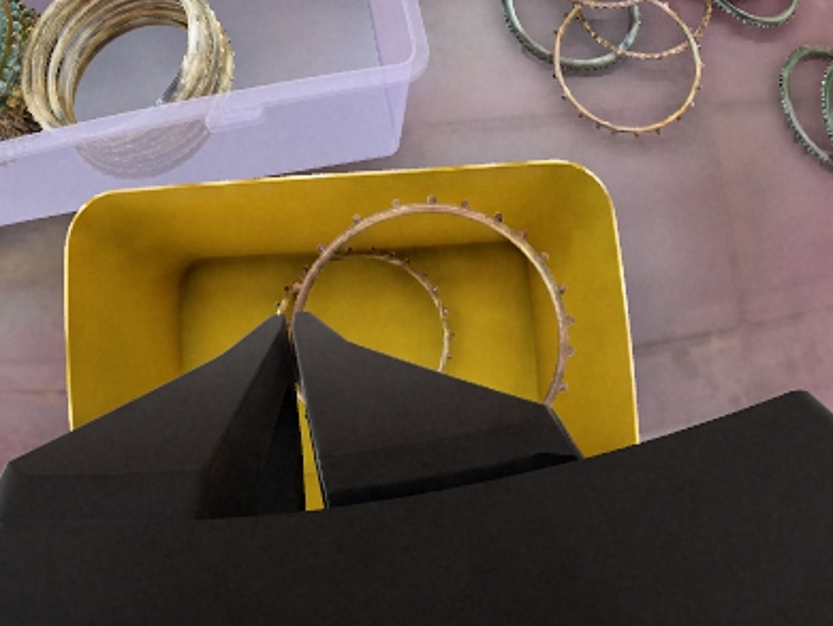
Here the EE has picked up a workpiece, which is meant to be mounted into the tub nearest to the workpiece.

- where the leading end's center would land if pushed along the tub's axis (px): (427, 342)
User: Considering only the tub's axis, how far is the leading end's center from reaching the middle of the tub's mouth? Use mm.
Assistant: Can't tell exactly when looking along the axis: about 0 to 13 mm. A side view would help.
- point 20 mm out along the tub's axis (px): (327, 369)
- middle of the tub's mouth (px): (338, 366)
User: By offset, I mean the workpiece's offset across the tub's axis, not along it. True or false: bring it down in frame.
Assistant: True
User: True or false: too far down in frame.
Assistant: False
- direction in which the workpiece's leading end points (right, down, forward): [0.07, 0.14, 0.99]
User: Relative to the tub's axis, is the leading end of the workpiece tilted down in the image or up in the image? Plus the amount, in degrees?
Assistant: up, 5.9°
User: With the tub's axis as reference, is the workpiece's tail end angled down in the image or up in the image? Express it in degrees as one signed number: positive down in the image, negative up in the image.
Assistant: +5.9
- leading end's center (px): (429, 342)
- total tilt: 6.9°
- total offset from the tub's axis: 19.1 mm
